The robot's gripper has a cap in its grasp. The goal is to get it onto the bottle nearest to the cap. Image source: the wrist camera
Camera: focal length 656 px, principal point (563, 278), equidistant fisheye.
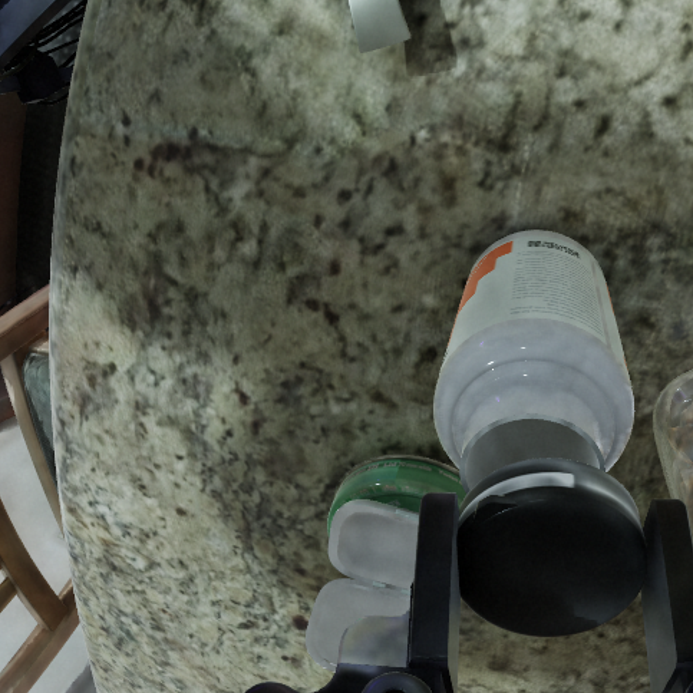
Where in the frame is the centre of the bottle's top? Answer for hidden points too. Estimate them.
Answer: (532, 474)
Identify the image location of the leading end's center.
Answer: (548, 532)
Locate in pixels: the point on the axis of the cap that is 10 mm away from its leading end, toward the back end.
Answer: (549, 562)
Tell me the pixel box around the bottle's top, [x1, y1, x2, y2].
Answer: [459, 413, 605, 528]
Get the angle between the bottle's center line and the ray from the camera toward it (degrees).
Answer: 38 degrees
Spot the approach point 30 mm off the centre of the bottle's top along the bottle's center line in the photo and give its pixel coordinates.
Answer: (530, 574)
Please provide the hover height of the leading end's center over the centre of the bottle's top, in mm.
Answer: 7 mm
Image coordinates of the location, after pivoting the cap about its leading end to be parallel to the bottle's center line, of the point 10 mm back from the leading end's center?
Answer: (548, 564)
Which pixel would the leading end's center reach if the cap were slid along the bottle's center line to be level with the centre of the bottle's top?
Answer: (547, 512)
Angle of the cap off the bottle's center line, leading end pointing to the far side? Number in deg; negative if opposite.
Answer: +3
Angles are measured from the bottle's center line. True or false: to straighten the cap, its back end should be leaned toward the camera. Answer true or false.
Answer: false
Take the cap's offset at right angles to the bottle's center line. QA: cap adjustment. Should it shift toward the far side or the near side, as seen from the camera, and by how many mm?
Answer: Near side, 11 mm
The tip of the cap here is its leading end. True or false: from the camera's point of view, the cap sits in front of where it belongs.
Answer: False
